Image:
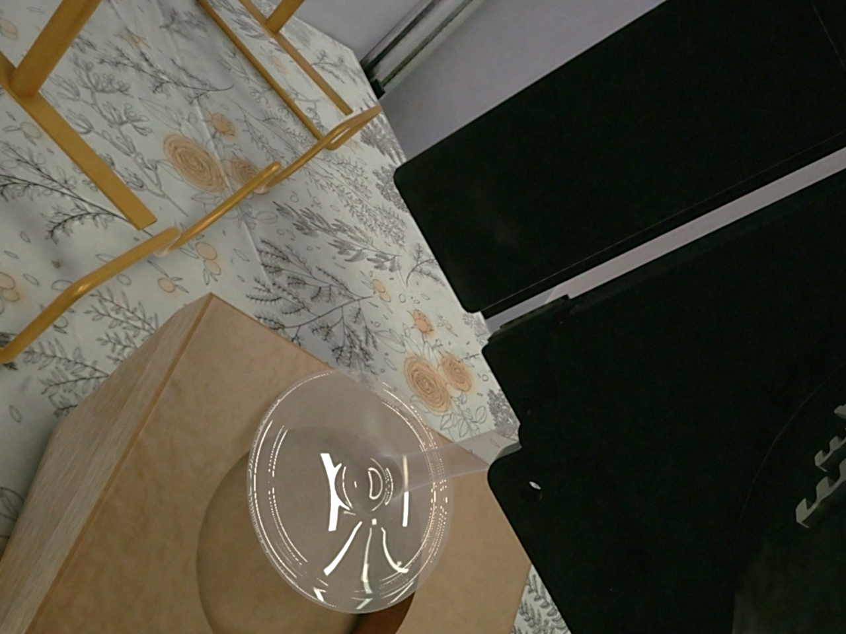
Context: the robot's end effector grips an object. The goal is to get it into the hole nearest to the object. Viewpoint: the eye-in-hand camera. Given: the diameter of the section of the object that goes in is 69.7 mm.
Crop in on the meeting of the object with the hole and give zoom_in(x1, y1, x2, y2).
zoom_in(130, 154, 610, 634)
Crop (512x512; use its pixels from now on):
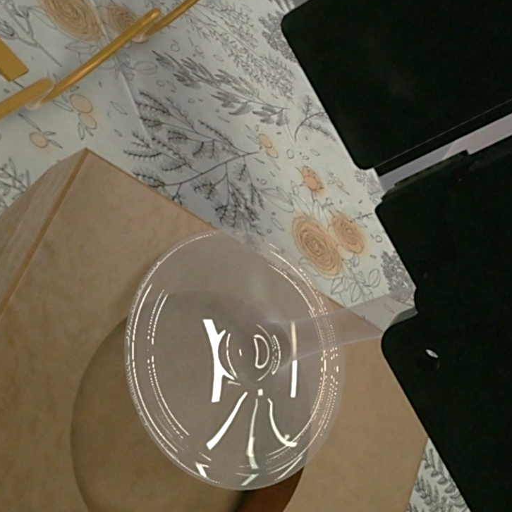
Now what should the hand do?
Swing the object's tail end 7° toward the bottom of the picture and 3° nearer to the camera, pivoting on its leading end. Move the object 18.9 mm toward the bottom of the picture and 6.7 mm nearer to the camera. Then slide it straight in.
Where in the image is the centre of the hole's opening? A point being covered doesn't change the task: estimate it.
[200, 424]
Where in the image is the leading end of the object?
[240, 354]
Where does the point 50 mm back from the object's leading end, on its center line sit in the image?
[357, 323]
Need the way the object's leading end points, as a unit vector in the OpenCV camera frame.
[-0.60, 0.29, 0.74]
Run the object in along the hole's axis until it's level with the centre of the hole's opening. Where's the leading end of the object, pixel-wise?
[225, 354]
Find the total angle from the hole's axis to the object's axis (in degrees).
8°
